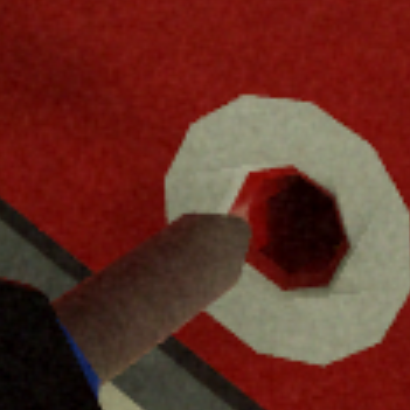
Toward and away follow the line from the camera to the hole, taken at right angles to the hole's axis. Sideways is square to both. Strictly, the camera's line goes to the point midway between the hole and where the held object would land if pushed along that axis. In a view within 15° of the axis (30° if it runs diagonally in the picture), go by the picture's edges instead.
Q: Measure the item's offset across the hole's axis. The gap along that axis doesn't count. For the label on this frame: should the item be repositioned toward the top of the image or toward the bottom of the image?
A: Bottom
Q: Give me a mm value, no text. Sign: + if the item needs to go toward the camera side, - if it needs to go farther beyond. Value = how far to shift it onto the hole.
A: -2
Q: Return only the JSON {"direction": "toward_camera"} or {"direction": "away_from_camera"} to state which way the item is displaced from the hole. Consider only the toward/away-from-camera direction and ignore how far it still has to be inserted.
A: {"direction": "toward_camera"}
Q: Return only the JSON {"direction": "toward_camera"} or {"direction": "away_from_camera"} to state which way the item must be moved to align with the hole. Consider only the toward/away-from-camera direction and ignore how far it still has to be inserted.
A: {"direction": "away_from_camera"}
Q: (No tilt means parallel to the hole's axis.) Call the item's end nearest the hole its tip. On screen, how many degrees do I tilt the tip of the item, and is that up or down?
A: 3°, down
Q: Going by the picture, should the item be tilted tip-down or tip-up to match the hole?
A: tip-down
